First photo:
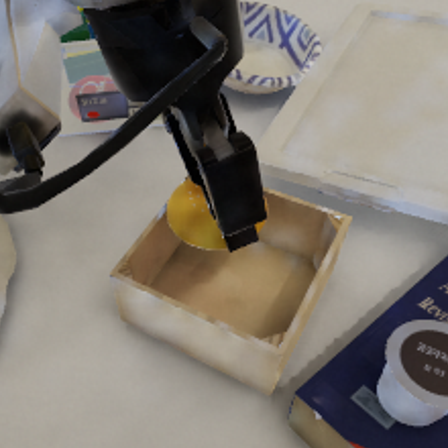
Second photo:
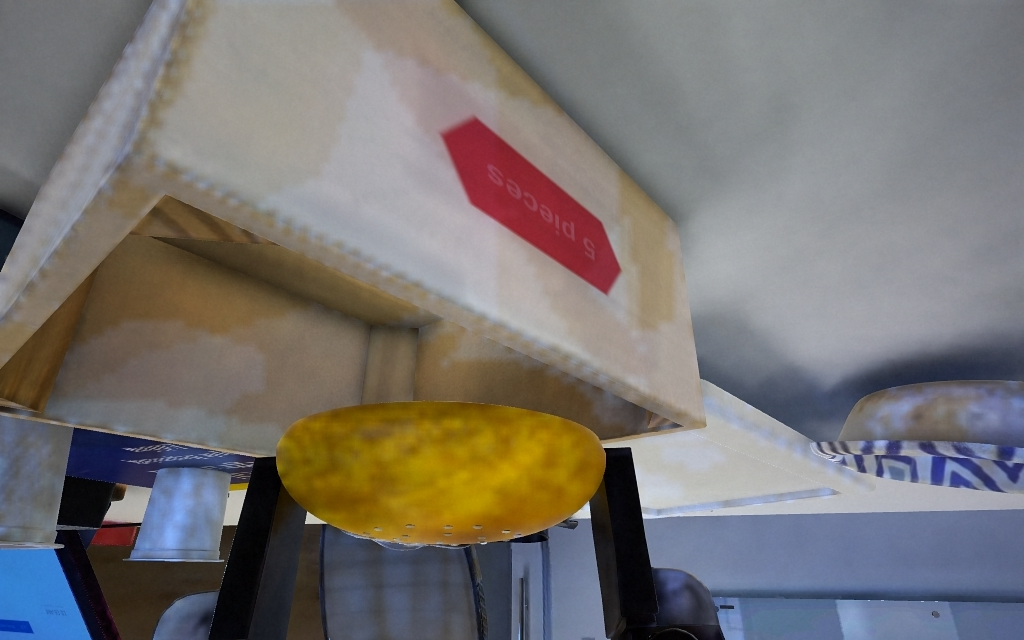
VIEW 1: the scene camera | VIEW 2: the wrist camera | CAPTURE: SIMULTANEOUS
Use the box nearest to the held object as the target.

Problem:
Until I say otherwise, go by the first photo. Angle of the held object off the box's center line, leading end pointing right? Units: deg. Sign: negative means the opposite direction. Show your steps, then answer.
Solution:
Leading end at [216, 214]
10 mm back along its center line: [216, 204]
If it were straight, that would be at [216, 204]
The difference has a component of 0.3 px left
At about 1.38 px/mm, that's 0.3 / 1.38 = 0.2 mm
Its tail end leans asin(0.2 / 10) = 1° that way, so its leading end points right
Final answer: 1
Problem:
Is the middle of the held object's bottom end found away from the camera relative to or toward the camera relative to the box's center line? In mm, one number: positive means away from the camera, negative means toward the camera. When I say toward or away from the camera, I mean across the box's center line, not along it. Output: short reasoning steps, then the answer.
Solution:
The first photo: leading end at [216, 214], box at [232, 245]
The second photo: leading end at [447, 443], box at [339, 415]
Let g be the gap along the axis, d the offset away from the first photo's camera, and s the offset to the right in the first photo
s ≈ -13.4 mm
In the first photo it looks 22.5 mm out along the axis: 0.64 g + 0.77 d + 0.02 s = 22.5
In the second photo it looks 4.2 mm out along the axis: 0.97 g + 0.03 d + 0.25 s = 4.2
Solving: g = 7.1 mm, d = 23.7 mm
Final answer: 23.7
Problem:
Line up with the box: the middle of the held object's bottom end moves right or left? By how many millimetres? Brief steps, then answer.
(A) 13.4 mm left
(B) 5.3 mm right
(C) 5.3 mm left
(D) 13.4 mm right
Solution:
Leading end at [216, 214], box at [232, 245]
Gap along the axis ≈ 7.1 mm
Pushed straight in, it lands at [216, 220]
Its miss has a component of 18.2 px left
Scale that way ≈ 1.36 px/mm
Offset = 18.2 / 1.36 = 13.4 mm
Final answer: D
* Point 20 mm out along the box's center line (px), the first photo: [234, 227]
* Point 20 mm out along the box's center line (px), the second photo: [326, 499]
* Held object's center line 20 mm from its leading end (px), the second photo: [442, 533]
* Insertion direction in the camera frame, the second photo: [0.02, -0.90, 0.43]
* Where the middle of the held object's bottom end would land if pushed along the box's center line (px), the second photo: [448, 414]
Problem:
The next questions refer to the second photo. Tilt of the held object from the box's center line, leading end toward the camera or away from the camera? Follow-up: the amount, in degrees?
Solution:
Away, 1°
